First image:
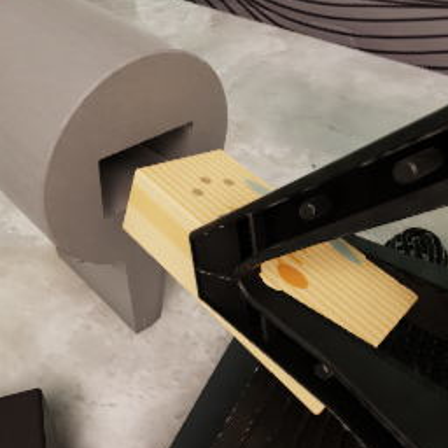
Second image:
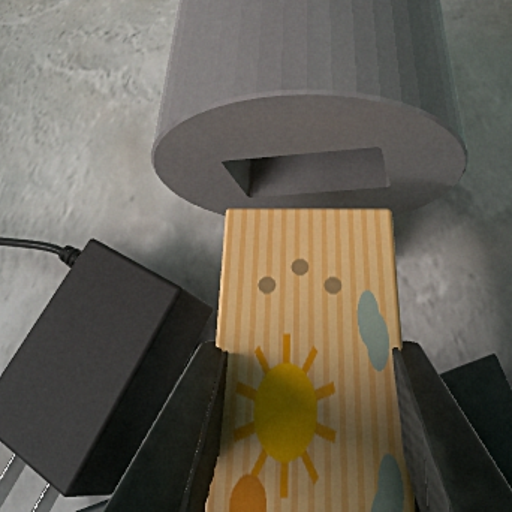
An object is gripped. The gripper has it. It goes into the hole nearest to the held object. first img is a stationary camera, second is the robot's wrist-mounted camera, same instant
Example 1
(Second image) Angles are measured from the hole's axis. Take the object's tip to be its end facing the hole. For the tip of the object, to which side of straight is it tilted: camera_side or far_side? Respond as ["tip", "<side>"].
["tip", "camera_side"]
